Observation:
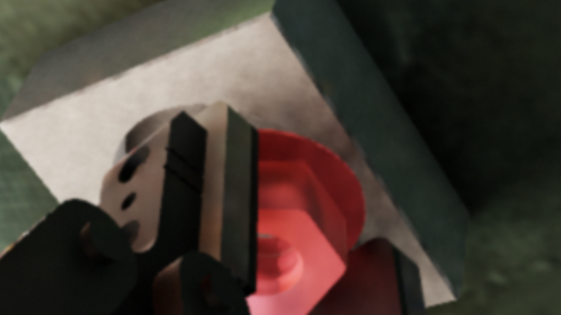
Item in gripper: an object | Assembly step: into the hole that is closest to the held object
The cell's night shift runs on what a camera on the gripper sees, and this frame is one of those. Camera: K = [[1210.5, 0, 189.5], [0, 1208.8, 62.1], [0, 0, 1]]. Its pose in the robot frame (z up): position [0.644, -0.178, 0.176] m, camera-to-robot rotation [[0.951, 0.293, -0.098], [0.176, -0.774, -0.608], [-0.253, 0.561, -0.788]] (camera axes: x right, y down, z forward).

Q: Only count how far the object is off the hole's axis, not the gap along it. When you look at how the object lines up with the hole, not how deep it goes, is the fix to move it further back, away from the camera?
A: Yes
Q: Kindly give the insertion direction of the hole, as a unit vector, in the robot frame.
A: [0.00, 0.00, -1.00]
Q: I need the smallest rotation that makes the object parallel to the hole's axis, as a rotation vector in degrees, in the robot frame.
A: [2, -10, 0]
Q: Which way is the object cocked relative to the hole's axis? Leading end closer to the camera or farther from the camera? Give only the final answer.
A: farther
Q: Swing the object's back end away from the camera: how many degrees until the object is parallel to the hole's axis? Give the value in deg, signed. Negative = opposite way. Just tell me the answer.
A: 2
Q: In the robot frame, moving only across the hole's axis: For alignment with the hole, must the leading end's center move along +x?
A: no
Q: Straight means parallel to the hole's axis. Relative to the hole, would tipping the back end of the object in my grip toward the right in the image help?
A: No
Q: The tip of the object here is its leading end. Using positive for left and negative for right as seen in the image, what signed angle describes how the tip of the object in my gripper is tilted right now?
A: 10°
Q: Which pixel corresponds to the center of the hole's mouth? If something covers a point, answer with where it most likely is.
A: (219, 195)
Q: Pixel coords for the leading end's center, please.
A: (262, 207)
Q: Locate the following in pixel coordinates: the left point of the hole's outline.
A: (113, 159)
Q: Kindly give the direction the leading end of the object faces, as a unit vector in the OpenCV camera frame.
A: [0.08, -0.57, 0.81]
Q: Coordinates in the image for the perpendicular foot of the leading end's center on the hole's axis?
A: (206, 232)
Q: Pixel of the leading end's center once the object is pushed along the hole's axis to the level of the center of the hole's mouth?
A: (273, 170)
